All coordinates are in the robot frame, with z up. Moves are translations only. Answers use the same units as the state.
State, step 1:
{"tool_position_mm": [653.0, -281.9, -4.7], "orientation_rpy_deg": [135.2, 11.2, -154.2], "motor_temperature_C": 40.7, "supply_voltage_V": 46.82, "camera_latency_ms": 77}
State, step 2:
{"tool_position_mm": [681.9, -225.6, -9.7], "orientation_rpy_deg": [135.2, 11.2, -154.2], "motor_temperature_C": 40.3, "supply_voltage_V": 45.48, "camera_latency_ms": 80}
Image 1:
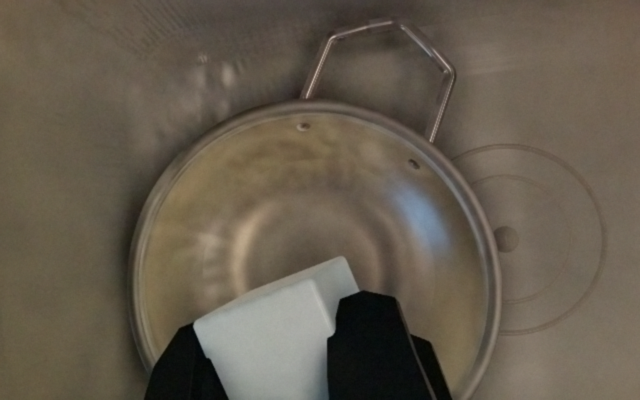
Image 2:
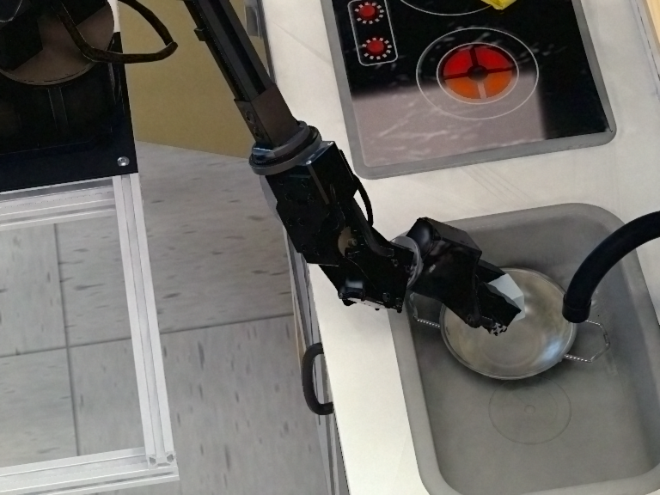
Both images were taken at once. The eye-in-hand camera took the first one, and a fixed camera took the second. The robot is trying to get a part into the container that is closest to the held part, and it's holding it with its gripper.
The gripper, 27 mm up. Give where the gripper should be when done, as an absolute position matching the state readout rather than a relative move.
[681.9, -225.6, 17.3]

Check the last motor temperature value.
40.3 C
